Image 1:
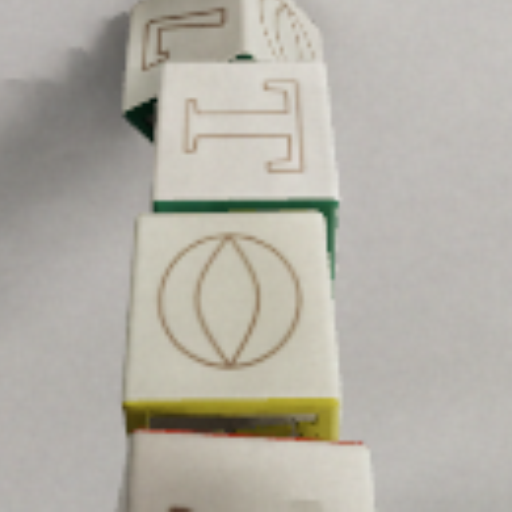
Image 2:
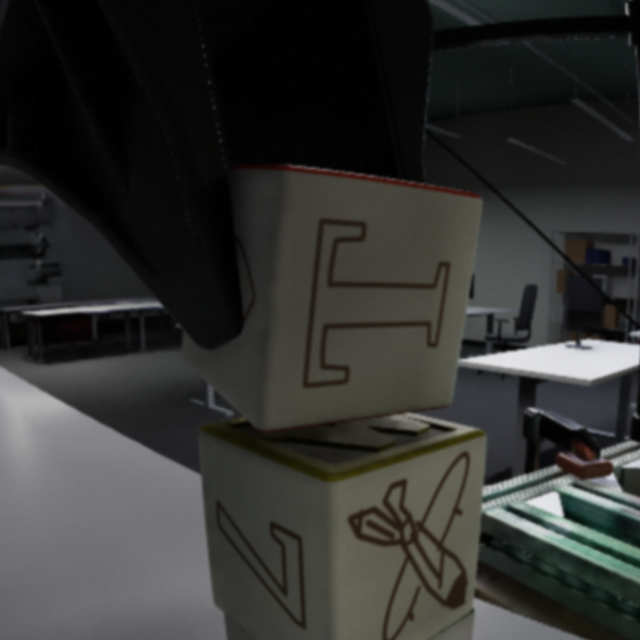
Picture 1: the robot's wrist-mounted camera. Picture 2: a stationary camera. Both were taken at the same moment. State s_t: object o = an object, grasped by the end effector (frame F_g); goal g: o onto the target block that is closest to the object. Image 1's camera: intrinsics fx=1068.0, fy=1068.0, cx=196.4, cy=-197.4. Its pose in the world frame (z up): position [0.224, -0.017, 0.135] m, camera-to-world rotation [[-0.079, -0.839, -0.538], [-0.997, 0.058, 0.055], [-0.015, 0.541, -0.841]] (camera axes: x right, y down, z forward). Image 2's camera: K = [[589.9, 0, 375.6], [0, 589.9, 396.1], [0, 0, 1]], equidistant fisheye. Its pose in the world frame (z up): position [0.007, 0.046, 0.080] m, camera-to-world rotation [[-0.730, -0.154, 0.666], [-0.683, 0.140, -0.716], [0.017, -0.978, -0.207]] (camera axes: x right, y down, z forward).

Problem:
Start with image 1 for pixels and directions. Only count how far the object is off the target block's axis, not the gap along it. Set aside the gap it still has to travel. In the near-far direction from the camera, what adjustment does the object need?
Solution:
Move it farther from the camera.
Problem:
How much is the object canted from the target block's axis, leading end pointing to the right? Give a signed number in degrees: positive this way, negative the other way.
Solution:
1
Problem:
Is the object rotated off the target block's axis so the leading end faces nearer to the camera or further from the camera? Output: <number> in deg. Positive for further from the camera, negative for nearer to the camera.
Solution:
-9
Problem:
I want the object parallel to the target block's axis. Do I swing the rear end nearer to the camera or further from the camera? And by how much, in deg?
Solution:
9 degrees nearer
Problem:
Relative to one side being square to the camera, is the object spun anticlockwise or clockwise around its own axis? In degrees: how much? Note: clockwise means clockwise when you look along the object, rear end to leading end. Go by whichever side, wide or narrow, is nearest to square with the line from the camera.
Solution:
8 degrees clockwise
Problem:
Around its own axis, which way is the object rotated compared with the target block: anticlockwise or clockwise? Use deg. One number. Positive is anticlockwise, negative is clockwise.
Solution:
-9
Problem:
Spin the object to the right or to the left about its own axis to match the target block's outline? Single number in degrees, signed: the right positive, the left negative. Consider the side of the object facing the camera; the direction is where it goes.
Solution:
-9
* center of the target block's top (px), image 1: [234, 459]
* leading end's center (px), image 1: [235, 470]
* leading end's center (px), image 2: [309, 384]
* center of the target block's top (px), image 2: [340, 427]
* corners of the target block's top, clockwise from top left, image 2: [193, 424], [347, 395], [491, 429], [330, 479]
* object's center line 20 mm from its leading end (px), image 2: [323, 247]
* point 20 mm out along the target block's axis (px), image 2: [342, 281]
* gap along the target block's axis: 5 mm
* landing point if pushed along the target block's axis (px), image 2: [309, 417]
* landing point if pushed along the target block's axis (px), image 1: [235, 432]
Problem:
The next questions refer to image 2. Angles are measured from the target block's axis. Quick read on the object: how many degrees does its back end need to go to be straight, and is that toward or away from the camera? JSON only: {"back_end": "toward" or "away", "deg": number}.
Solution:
{"back_end": "away", "deg": 8}
